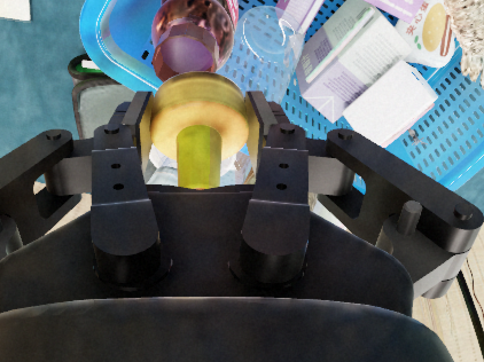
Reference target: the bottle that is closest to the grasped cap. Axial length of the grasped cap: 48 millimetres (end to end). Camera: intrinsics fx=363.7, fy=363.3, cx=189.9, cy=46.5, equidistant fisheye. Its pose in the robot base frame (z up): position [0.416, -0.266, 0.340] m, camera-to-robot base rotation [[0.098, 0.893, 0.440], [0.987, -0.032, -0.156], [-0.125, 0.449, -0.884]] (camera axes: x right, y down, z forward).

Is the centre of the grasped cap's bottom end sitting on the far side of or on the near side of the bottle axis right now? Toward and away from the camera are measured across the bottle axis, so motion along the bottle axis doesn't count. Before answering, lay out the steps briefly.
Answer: Leading end at (199, 104), bottle at (183, 64)
Gap along the axis ≈ 36.0 mm
Pushed straight on, it lands at (206, 64)
Its miss has a component of 5.1 px to the near side
Scale that way ≈ 1.63 px/mm
Offset = 5.1 / 1.63 = 3.1 mm
Answer: Near side
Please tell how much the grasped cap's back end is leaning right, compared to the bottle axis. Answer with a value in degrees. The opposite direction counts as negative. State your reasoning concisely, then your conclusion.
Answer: Leading end at (199, 104)
30 mm back along its center line: (199, 158)
If it were straight, that would be at (190, 150)
The difference has a component of 10.6 px right
At about 2.62 px/mm, that's 10.6 / 2.62 = 4.0 mm
Its back end leans asin(4.0 / 30) = 8° that way, so its leading end points left
Answer: +8
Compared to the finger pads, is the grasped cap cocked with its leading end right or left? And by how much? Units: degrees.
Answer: 0°
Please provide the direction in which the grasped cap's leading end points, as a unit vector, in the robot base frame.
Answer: [-0.17, -0.09, -0.98]
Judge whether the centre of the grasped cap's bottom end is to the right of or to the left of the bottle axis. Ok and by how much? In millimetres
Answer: 11.5 mm right
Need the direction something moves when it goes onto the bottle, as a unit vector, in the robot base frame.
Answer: [0.00, 0.00, -1.00]
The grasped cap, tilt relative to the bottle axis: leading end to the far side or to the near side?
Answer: Near side
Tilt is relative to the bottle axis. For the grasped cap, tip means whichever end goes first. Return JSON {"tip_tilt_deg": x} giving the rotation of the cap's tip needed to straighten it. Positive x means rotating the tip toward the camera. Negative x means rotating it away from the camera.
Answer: {"tip_tilt_deg": -8}
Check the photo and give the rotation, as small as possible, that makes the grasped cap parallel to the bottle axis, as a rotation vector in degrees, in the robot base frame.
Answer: [5, -10, 0]
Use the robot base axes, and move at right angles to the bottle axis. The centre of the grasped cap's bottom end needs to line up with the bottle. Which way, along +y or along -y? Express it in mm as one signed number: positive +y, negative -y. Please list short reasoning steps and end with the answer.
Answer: Move right ≈ -11.5 mm, along [0.29, 0.96, 0.00]
Move to the far side ≈ 3.1 mm, along [0.96, -0.29, 0.00]
y: -11.5 × 0.96 + 3.1 × -0.29 = -11.9 mm
Answer: -11.9
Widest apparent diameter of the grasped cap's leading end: 91 px
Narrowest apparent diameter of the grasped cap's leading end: 64 px
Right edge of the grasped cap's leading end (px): (243, 109)
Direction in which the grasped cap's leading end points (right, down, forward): [0.02, -0.59, 0.81]
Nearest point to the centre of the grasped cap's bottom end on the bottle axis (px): (172, 103)
